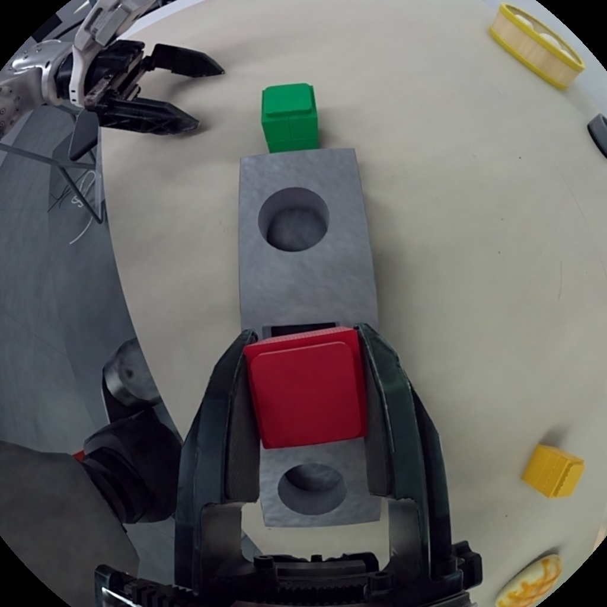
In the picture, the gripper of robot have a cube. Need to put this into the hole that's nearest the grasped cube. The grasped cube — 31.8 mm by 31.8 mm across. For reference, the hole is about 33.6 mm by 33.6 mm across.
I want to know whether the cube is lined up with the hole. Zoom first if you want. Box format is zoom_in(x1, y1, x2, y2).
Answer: zoom_in(230, 290, 400, 460)
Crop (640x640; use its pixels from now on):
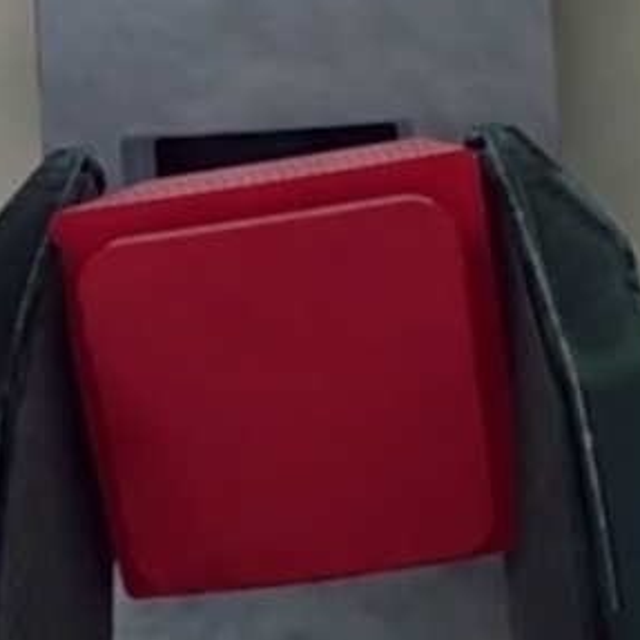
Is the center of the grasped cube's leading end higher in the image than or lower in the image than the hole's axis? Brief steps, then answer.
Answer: Leading end at (306, 300), hole at (274, 273)
Gap along the axis ≈ 2.5 mm
Pushed straight in, it lands at (307, 296)
Its miss has a component of 23.1 px down in the image
Scale that way ≈ 8.65 px/mm
Offset = 23.1 / 8.65 = 2.7 mm
=> Lower
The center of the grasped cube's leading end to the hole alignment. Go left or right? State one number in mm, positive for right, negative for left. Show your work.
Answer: Leading end at (306, 300), hole at (274, 273)
Gap along the axis ≈ 2.5 mm
Pushed straight in, it lands at (307, 296)
Its miss has a component of 32.4 px right
Scale that way ≈ 8.81 px/mm
Offset = 32.4 / 8.81 = 3.7 mm
=> -3.7
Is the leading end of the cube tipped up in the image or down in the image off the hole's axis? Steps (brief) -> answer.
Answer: Leading end at (306, 300)
30 mm back along its center line: (296, 367)
If it were straight, that would be at (300, 356)
The difference has a component of 10.9 px down in the image
At about 11.84 px/mm, that's 10.9 / 11.84 = 0.9 mm
Its rear end leans asin(0.9 / 30) = 2° that way, so its leading end points up in the image
=> Up
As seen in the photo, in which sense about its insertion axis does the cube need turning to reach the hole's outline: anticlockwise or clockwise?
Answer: clockwise
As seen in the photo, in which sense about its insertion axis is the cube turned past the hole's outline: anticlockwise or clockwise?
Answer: anticlockwise
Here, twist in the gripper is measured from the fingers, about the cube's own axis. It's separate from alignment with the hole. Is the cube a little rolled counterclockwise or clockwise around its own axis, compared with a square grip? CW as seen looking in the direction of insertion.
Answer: Counterclockwise
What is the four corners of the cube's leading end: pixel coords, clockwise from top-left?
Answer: (143, 181), (425, 136), (467, 410), (191, 451)
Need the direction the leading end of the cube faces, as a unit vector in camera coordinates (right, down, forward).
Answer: [0.06, 0.07, 1.00]
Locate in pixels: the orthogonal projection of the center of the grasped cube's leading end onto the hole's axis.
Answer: (273, 276)
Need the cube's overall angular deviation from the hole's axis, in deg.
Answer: 2 deg
